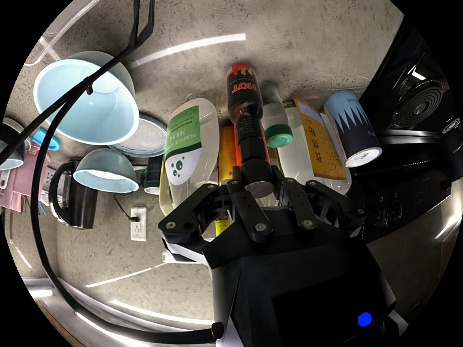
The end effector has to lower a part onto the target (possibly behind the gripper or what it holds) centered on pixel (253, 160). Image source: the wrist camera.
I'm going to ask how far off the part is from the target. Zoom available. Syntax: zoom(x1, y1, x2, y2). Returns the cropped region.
zoom(210, 130, 310, 230)
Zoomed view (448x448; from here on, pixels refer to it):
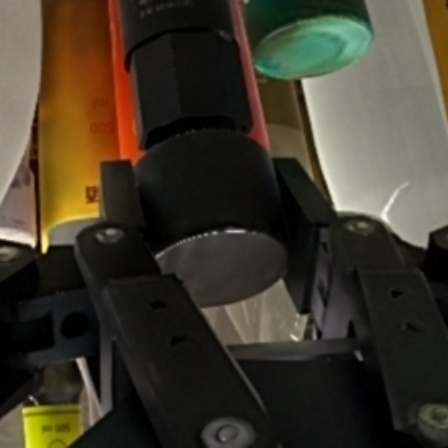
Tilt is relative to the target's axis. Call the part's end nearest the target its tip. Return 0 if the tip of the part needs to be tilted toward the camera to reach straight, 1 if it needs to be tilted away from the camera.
0
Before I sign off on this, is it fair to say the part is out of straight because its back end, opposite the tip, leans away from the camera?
No
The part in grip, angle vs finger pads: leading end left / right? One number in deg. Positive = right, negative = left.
-1
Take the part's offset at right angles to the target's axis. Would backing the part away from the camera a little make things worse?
No
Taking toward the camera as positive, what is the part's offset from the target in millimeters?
4 mm
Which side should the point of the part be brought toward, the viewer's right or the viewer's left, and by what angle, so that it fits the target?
The viewer's right, 2°
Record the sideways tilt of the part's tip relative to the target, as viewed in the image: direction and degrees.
Left, 2°
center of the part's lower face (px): (200, 178)
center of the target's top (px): (194, 138)
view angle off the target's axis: 67°
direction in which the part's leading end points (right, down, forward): [-0.06, -0.79, 0.61]
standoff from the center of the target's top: 12 mm
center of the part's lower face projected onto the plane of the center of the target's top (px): (193, 131)
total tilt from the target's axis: 18°
